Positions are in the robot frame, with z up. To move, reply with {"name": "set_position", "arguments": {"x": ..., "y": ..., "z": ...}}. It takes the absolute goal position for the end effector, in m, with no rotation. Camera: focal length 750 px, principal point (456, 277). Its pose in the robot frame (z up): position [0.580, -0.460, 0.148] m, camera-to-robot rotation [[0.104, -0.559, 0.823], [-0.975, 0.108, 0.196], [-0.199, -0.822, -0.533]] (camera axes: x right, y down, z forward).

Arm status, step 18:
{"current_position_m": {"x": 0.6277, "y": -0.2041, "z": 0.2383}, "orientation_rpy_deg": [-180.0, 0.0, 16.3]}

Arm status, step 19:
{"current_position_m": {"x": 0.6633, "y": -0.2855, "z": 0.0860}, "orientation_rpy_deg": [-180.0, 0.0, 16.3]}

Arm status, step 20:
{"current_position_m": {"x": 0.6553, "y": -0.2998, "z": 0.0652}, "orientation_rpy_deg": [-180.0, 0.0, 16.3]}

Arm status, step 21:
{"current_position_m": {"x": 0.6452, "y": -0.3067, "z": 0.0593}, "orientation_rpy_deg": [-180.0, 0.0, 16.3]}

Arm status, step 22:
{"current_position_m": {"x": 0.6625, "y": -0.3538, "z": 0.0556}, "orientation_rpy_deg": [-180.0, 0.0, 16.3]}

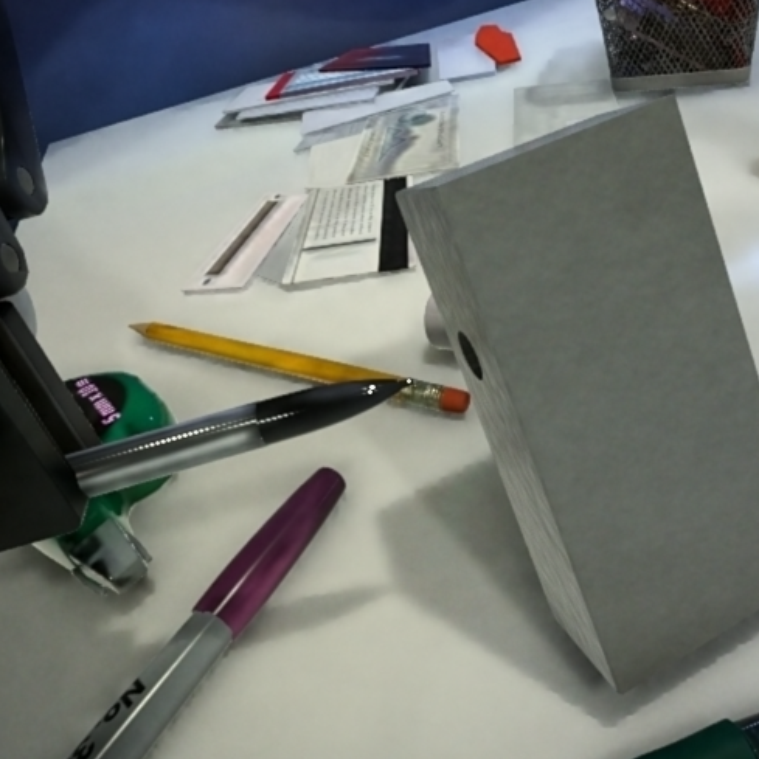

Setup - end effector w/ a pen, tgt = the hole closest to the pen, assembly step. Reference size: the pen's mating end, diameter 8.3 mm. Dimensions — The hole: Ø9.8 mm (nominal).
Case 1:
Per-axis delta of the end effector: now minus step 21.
{"x": 0.0173, "y": -0.0471, "z": -0.0037}
